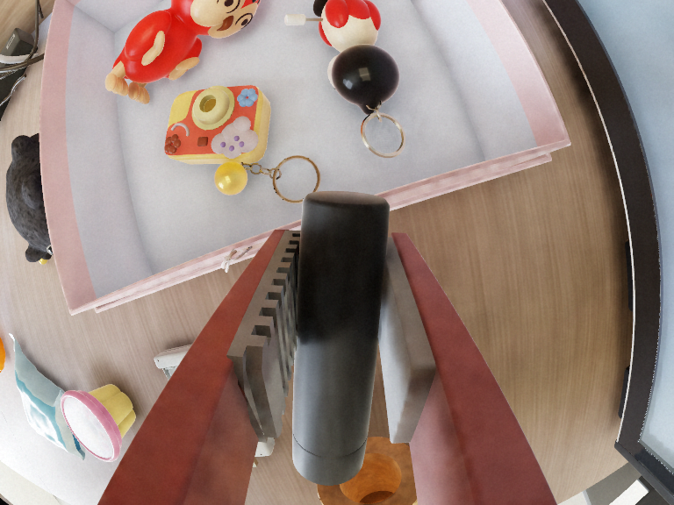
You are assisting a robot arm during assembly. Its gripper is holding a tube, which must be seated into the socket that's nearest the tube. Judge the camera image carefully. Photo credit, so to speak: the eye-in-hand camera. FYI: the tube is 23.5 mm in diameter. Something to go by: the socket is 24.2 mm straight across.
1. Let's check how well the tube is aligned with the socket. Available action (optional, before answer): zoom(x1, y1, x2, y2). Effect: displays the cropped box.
zoom(80, 155, 430, 505)
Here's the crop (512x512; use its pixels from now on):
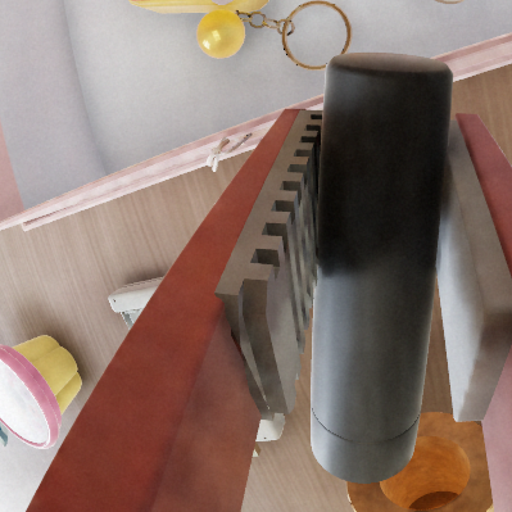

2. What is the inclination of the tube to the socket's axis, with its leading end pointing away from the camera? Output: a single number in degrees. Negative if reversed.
5

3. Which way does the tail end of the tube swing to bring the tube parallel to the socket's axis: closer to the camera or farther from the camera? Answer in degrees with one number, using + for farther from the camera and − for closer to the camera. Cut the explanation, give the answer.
5

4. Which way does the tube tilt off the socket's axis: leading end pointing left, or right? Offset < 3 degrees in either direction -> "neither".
left

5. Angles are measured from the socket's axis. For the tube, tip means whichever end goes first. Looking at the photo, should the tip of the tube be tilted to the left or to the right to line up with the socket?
To the right.
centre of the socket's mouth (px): [424, 471]
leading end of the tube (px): [362, 442]
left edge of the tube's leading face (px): [311, 450]
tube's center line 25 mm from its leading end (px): [368, 376]
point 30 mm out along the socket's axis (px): [406, 410]
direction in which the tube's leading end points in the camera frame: [-0.06, 0.94, 0.33]
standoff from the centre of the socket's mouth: 22.5 mm
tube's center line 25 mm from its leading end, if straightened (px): [334, 376]
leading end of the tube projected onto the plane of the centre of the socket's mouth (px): [382, 483]
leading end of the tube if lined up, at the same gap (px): [411, 428]
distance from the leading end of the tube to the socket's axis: 11.5 mm
